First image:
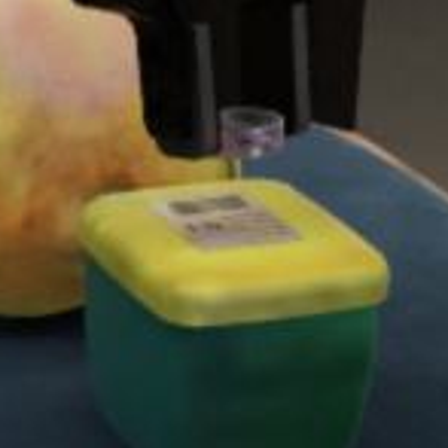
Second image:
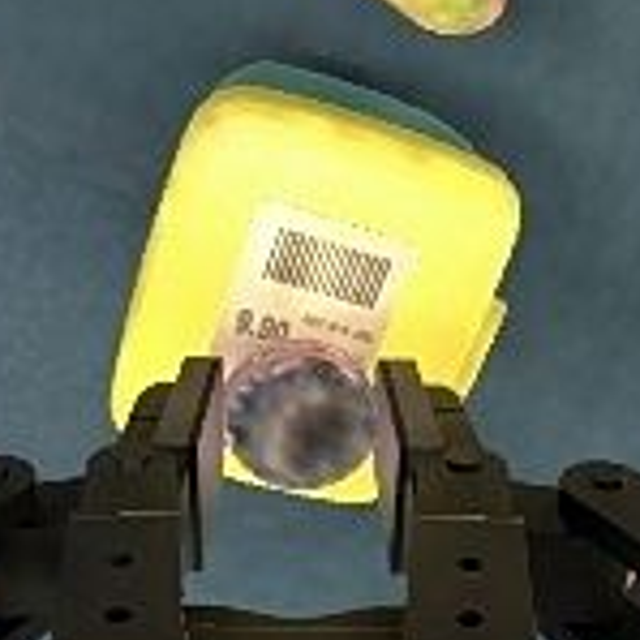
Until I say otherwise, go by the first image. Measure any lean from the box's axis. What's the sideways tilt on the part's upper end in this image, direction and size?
Left, 4°
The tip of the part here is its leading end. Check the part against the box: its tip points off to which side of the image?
Right
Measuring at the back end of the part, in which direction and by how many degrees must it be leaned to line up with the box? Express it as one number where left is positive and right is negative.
-4°
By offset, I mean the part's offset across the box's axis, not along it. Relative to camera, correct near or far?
Far
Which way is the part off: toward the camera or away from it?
Toward the camera, 1.8 mm.
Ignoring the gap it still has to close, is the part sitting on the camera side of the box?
Yes
